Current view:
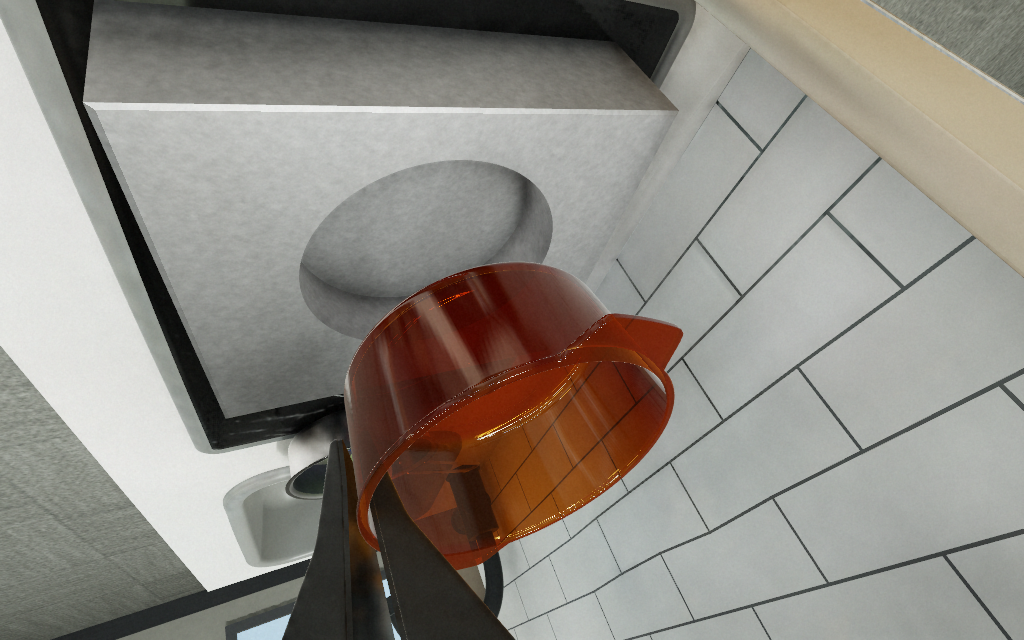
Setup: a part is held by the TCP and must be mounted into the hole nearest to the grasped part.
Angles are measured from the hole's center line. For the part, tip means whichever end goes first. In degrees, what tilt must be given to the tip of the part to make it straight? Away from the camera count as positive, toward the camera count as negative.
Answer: -11°
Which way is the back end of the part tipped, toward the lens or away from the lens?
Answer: Toward the lens
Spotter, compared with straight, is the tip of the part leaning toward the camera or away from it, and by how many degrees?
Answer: Away from the camera, 11°
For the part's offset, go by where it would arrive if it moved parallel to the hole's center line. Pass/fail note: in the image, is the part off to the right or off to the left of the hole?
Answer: Off to the right
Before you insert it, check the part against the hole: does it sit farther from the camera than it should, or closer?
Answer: Farther
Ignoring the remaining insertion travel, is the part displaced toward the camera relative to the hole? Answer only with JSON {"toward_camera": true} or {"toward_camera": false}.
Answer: {"toward_camera": false}
